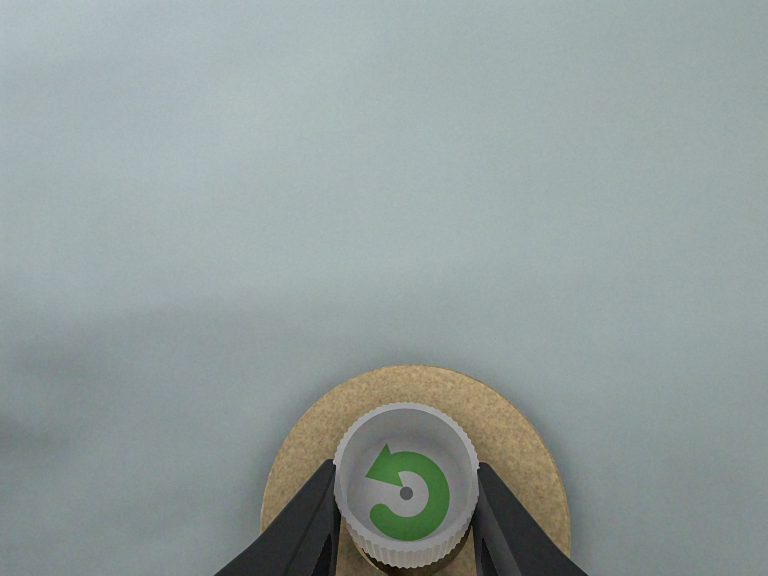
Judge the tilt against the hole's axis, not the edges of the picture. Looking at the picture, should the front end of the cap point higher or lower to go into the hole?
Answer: higher
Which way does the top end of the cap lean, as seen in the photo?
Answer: Right
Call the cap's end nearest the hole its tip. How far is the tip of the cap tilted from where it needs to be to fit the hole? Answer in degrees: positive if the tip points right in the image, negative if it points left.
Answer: -5°
